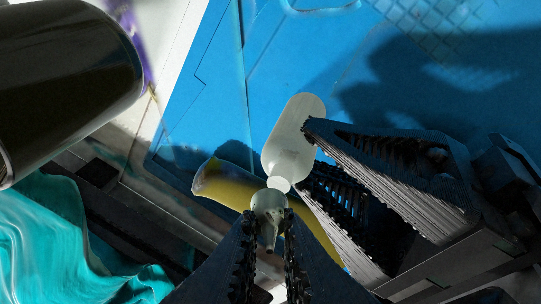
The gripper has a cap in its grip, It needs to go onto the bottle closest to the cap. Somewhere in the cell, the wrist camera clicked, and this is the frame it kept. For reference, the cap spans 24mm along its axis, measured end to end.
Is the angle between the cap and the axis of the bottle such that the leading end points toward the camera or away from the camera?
away
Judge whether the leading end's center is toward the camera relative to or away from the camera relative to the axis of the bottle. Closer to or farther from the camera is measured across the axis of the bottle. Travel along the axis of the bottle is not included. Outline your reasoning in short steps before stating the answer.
Leading end at [269, 202], bottle at [278, 185]
Gap along the axis ≈ 14.1 mm
Pushed straight on, it lands at [278, 179]
Its miss has a component of 5.1 px toward the camera
Scale that way ≈ 1.64 px/mm
Offset = 5.1 / 1.64 = 3.1 mm
Final answer: toward
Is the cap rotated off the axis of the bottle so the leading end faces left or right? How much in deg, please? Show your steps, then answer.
Leading end at [269, 202]
20 mm back along its center line: [269, 242]
If it were straight, that would be at [253, 245]
The difference has a component of 14.0 px right
At about 3.02 px/mm, that's 14.0 / 3.02 = 4.6 mm
Its rear end leans asin(4.6 / 20) = 13° that way, so its leading end points left
Final answer: left, 13°
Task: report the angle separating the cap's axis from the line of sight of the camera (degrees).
40°
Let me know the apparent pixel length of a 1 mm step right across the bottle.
2.3
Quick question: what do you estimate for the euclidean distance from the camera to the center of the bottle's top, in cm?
12.0 cm
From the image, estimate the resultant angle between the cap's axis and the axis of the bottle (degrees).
17°
